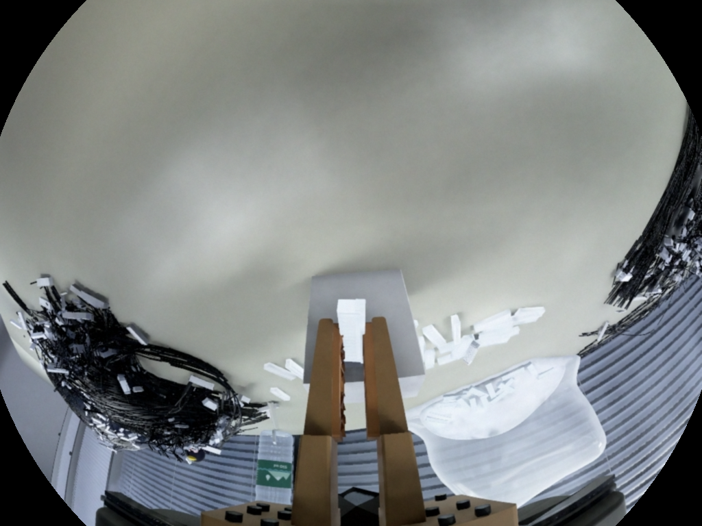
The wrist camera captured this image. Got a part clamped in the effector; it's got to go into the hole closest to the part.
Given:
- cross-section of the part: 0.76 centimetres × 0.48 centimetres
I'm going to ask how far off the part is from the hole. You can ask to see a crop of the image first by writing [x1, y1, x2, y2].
[300, 300, 400, 400]
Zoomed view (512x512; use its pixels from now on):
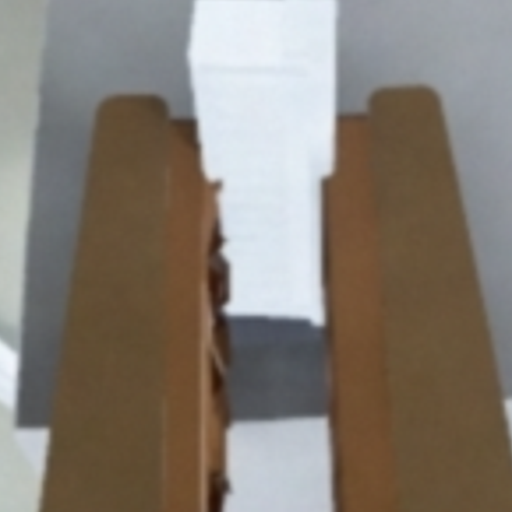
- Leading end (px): [278, 294]
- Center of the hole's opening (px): [255, 304]
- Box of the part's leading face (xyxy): [222, 263, 333, 326]
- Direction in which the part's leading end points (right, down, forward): [0.04, 0.74, 0.67]
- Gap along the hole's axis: 8 mm
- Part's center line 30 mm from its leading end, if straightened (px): [245, 36]
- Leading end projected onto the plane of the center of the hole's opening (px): [284, 340]
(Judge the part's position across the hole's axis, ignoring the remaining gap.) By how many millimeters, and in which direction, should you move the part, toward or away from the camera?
3 mm away from the camera
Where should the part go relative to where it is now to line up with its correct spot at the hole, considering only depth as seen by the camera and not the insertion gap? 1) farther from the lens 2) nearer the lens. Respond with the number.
1
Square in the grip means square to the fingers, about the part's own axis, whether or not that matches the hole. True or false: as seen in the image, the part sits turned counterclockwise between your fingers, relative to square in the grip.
False
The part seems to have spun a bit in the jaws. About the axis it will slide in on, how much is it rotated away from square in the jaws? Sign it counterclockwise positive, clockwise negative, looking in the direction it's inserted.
-5.2°
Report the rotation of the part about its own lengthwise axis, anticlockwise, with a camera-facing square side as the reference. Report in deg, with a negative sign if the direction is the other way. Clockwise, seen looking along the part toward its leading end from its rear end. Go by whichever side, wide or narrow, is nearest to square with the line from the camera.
-6.6
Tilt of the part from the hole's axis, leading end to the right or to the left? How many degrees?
Left, 1.7°
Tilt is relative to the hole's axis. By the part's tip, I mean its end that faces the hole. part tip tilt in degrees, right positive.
-1.7
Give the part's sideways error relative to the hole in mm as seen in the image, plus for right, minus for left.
+2 mm
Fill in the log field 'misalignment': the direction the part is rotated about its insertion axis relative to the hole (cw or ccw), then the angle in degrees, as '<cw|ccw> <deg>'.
cw 6.4
